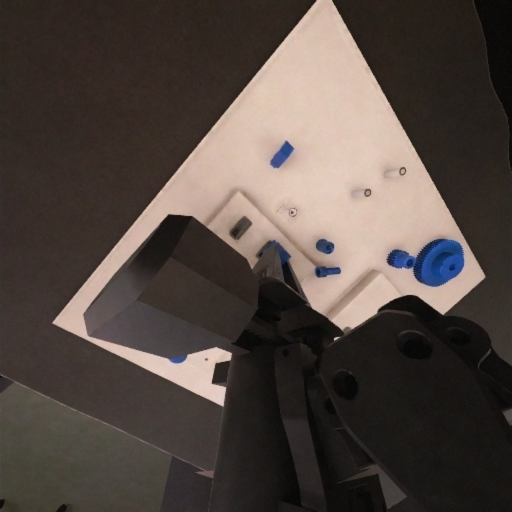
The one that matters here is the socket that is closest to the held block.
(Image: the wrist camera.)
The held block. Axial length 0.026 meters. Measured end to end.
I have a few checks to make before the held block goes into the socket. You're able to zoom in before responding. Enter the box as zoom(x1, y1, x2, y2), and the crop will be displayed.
zoom(230, 190, 330, 290)
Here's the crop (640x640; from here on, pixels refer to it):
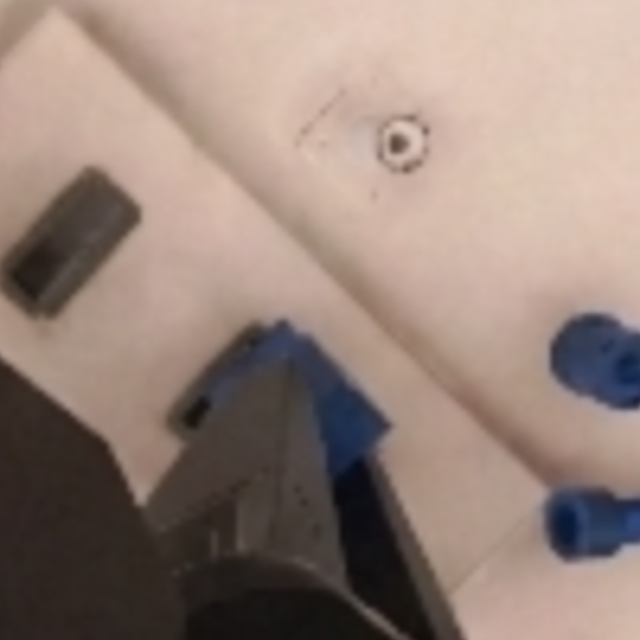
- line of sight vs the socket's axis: 19 degrees
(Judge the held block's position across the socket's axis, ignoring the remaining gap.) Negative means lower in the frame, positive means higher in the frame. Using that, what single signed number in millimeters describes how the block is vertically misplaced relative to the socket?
+5 mm
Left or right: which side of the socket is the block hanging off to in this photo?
right
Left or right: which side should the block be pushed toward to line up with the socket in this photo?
left
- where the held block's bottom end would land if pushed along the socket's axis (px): (256, 367)
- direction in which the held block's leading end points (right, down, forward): [-0.23, -0.49, 0.84]
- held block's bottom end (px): (260, 371)
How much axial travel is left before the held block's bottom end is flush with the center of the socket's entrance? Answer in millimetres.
Hard to tell from this far: about 0 to 14 mm. A closer look would settle it.
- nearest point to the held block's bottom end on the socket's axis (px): (241, 401)
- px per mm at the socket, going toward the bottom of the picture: 6.0
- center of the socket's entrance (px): (238, 398)
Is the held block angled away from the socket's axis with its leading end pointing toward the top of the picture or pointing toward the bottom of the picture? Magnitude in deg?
Hard to tell from this view: somewhere between 38 degrees up and 5 degrees down. I'd look again from closer, or from another side.
